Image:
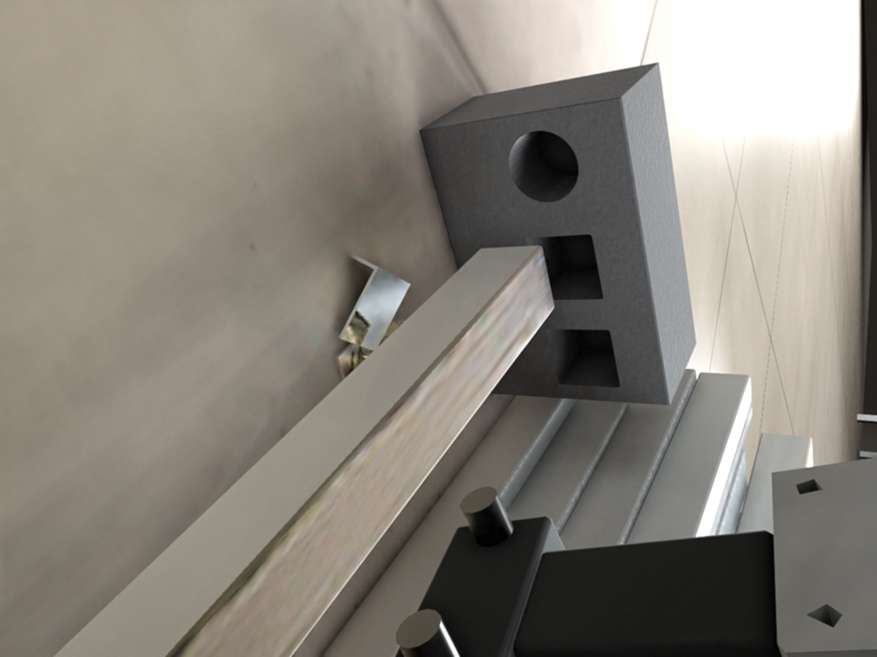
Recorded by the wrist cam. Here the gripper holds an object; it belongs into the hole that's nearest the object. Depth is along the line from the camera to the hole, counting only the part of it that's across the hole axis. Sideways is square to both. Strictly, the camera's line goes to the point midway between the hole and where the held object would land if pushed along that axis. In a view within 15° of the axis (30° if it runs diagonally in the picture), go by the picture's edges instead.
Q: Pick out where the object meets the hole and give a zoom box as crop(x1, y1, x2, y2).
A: crop(330, 160, 650, 480)
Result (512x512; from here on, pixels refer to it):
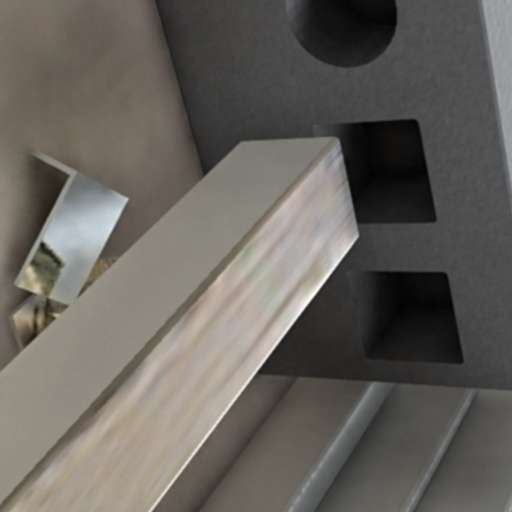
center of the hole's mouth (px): (374, 173)
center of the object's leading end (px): (298, 189)
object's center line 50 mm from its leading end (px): (188, 313)
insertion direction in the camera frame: [0.47, -0.50, 0.73]
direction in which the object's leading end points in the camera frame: [0.47, -0.48, 0.74]
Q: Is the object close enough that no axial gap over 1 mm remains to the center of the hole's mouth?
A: no
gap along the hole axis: 28.1 mm
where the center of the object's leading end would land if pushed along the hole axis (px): (348, 133)
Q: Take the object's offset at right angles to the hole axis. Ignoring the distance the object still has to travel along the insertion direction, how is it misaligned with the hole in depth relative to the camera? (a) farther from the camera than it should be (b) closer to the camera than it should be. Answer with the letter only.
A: b
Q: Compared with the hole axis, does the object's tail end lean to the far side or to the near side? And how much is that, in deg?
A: near side, 1°
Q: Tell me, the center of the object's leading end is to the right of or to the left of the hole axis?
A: left
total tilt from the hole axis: 1°
